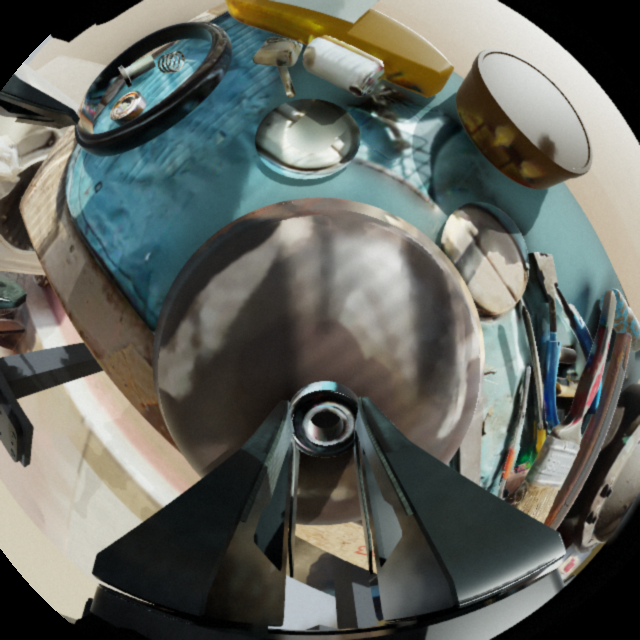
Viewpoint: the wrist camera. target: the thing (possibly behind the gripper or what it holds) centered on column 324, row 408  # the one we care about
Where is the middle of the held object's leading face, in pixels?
[324, 414]
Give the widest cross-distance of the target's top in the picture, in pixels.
189 px
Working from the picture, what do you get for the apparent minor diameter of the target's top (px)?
176 px
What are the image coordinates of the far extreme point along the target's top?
[330, 485]
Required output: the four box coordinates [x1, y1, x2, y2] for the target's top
[228, 308, 417, 485]
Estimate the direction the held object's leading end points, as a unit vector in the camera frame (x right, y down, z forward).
[-0.01, -0.14, 0.99]
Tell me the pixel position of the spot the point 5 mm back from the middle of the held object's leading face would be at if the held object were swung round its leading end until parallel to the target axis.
[325, 420]
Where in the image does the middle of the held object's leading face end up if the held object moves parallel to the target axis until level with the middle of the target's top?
[324, 411]
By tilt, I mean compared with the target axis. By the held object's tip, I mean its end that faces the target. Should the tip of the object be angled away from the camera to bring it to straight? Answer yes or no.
yes
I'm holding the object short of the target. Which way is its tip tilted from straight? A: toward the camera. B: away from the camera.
A
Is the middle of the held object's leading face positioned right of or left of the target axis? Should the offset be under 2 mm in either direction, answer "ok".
ok
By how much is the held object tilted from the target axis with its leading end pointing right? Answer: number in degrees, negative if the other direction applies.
0
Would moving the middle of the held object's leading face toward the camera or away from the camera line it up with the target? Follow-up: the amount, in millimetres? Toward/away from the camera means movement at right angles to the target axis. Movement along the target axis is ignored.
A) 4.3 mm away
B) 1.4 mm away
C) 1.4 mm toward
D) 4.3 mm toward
C
